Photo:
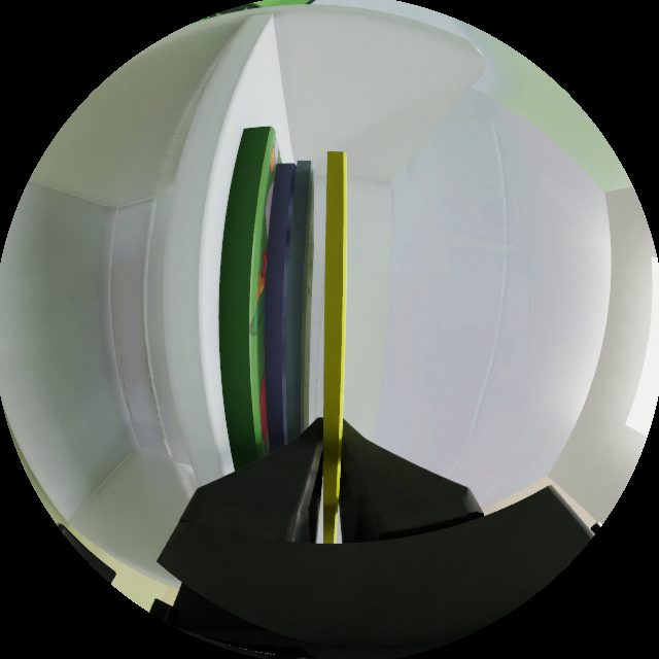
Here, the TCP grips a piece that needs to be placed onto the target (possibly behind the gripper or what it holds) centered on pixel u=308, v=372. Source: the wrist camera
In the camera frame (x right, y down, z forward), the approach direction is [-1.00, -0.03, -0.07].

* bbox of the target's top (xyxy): [308, 160, 315, 554]
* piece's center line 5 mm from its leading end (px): (332, 400)
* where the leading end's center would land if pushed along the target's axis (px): (308, 400)
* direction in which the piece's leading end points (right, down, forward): [-1.00, -0.01, -0.01]
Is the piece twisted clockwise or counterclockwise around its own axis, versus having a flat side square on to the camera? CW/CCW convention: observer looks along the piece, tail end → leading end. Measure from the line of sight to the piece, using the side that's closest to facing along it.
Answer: counterclockwise
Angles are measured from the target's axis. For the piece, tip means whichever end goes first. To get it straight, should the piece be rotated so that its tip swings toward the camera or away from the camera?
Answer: Toward the camera
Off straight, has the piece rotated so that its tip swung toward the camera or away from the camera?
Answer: Away from the camera
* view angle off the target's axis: 89°
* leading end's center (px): (325, 400)
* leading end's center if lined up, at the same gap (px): (326, 372)
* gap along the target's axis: 11.3 mm
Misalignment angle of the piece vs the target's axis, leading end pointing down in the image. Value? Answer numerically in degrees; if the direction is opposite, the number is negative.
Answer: 0
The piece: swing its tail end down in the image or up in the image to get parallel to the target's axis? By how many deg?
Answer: 0°
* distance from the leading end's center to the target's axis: 19.9 mm
